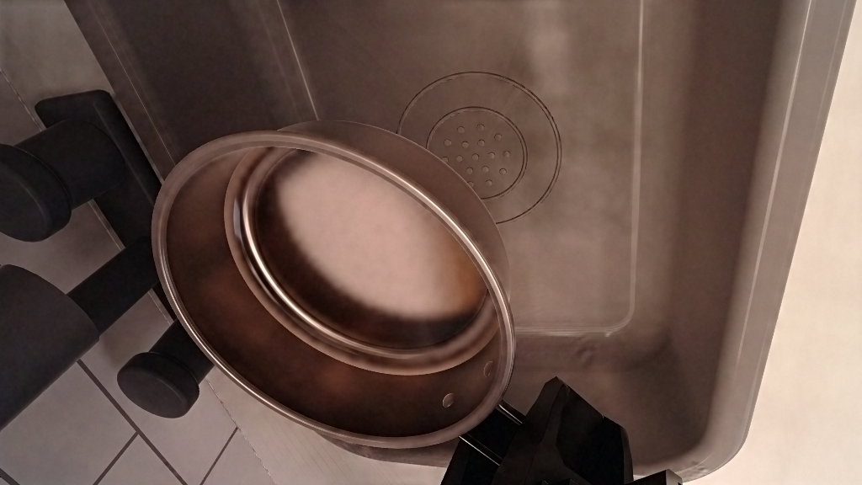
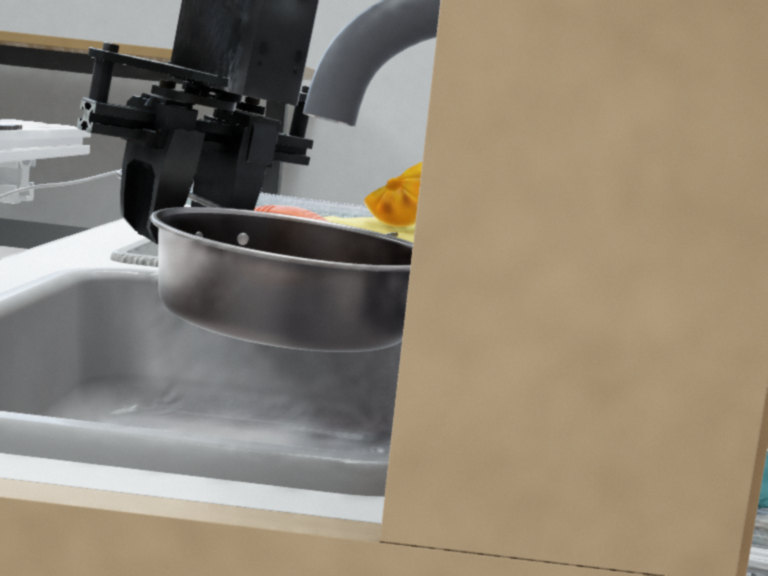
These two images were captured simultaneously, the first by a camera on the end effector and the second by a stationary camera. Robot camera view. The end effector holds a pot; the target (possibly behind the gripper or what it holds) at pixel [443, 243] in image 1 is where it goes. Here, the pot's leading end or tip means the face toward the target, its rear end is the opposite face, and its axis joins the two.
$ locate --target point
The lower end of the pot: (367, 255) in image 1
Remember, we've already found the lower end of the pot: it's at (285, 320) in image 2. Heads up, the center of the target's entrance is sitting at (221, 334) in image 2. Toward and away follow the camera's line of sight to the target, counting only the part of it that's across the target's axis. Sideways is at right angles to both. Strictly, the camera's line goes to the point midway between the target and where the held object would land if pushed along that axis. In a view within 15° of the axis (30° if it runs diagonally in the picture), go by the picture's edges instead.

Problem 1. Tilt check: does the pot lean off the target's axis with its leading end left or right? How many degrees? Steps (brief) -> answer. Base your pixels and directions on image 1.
Leading end at (367, 255)
30 mm back along its center line: (320, 325)
If it were straight, that would be at (326, 327)
The difference has a component of 7.0 px left
At about 4.07 px/mm, that's 7.0 / 4.07 = 1.7 mm
Its rear end leans asin(1.7 / 30) = 3° that way, so its leading end points right
=> right, 3°
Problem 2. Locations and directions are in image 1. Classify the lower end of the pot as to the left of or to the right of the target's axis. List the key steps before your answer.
Leading end at (367, 255), target at (443, 243)
Gap along the axis ≈ 7.6 mm
Pushed straight in, it lands at (375, 241)
Its miss has a component of 62.1 px left
Scale that way ≈ 3.3 px/mm
Offset = 62.1 / 3.3 = 18.8 mm
=> left
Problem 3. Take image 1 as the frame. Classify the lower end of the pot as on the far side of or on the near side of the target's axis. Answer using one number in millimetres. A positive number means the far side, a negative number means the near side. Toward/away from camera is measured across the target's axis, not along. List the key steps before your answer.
Image 1: leading end at (367, 255), target at (443, 243)
Image 2: leading end at (285, 320), target at (221, 334)
Let g be the gap along the axis, d the offset away from image 1's camera, and s the offset to the right in image 1
s ≈ -18.8 mm
In image 1 it looks 11.4 mm out along the axis: 0.6 g + 0.79 d + 0.09 s = 11.4
In image 2 it looks 6.3 mm out along the axis: 0.98 g + 0.15 d + 0.14 s = 6.3
Solving: g = 7.4 mm, d = 10.9 mm
=> 10.9
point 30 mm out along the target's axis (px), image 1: (418, 311)
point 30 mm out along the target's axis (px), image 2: (228, 247)
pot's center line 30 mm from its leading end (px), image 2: (298, 234)
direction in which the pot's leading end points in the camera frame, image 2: [-0.16, 0.97, 0.18]
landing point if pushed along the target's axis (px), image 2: (283, 342)
